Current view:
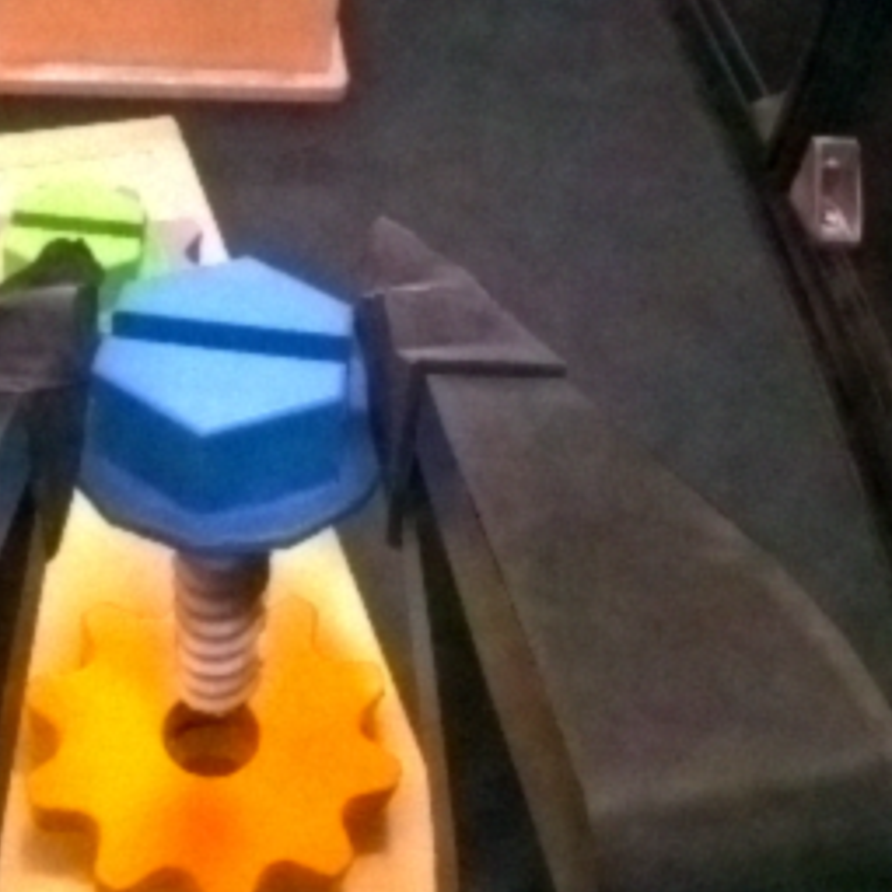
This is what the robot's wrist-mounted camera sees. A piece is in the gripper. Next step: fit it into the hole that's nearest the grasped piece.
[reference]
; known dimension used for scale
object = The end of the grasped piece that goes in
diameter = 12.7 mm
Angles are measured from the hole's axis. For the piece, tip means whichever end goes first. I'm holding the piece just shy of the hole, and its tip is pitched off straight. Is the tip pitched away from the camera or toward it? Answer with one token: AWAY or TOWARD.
TOWARD

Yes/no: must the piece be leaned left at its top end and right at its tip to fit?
no

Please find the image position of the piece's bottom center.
[218, 680]

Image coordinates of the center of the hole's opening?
[211, 733]

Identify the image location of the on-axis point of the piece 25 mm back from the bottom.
[221, 559]

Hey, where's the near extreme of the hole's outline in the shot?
[203, 776]

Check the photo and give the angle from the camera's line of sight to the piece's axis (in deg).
35

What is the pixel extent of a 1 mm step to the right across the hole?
7.2

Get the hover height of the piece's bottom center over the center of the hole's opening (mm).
17

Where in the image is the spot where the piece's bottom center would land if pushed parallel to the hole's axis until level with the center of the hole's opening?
[208, 733]
